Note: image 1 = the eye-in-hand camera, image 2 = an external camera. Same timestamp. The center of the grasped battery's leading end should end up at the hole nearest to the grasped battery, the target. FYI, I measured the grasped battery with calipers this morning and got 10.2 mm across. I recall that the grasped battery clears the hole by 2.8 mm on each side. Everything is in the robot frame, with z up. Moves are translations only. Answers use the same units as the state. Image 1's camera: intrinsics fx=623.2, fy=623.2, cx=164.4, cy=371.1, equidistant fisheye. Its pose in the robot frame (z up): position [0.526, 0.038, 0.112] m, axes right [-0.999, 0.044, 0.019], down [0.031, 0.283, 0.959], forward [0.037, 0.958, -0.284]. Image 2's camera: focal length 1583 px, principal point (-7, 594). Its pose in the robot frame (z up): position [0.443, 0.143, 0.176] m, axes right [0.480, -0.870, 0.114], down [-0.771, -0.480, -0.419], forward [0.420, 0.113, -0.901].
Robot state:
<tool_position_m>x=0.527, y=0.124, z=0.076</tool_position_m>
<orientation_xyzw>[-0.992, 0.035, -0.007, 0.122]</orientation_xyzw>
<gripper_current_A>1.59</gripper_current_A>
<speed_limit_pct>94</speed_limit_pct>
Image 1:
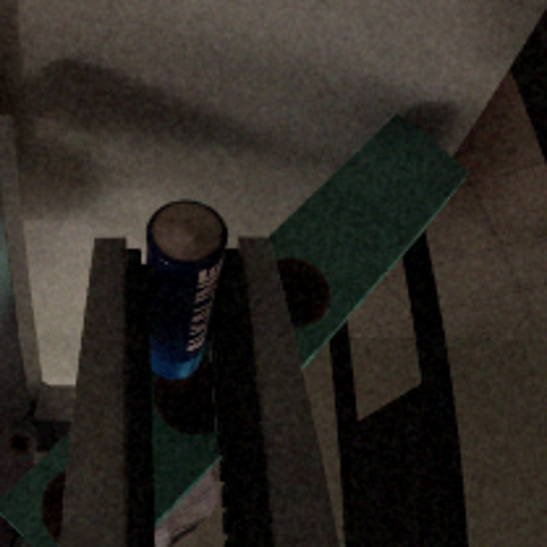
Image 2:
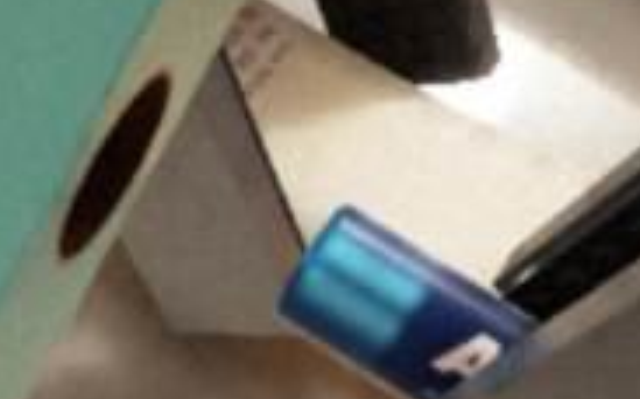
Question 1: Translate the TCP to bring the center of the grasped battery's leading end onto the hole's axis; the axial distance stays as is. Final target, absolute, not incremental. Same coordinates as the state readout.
x=0.522, y=0.124, z=0.080
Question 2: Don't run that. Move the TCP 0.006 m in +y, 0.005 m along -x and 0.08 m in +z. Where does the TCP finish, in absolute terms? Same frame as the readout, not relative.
x=0.522, y=0.130, z=0.156
